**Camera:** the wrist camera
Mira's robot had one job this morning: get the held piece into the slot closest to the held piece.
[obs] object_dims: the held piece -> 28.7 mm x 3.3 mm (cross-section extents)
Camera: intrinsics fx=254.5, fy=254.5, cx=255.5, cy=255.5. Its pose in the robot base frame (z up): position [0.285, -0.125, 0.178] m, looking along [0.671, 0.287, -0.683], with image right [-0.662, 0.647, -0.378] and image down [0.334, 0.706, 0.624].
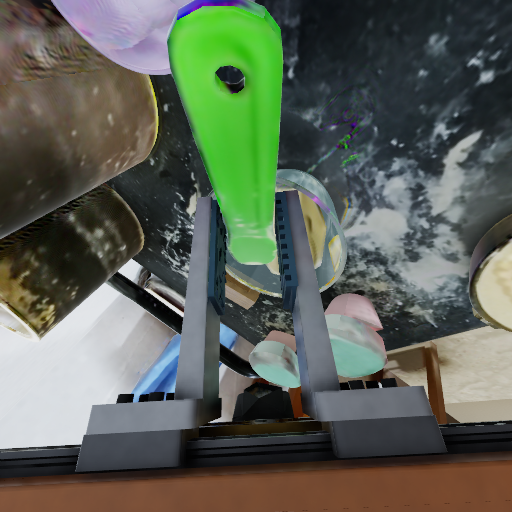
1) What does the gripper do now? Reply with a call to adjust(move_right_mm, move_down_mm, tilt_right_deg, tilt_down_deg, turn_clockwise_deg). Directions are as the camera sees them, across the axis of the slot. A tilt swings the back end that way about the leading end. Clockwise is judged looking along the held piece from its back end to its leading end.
adjust(-10.8, 1.3, 10, -2, 30)
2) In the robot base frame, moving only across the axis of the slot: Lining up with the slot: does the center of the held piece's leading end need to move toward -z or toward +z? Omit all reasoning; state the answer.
+z
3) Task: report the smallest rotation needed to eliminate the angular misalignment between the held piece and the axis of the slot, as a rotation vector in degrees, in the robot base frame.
[0, -7, -7]
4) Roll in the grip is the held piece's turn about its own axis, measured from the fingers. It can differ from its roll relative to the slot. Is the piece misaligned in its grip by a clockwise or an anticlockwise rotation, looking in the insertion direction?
Clockwise
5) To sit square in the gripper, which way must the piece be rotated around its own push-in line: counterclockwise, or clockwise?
It must be rotated counterclockwise, by 3.3 degrees.
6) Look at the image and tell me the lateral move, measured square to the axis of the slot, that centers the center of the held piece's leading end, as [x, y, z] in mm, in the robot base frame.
[6.1, -6.9, 5.8]
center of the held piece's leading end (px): (254, 262)
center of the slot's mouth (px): (235, 279)
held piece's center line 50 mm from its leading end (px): (251, 239)
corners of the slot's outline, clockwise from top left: (221, 266), (253, 285), (249, 292), (216, 273)
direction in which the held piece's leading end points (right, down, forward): [0.03, 0.27, 0.96]
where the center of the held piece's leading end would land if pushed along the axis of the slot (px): (247, 278)
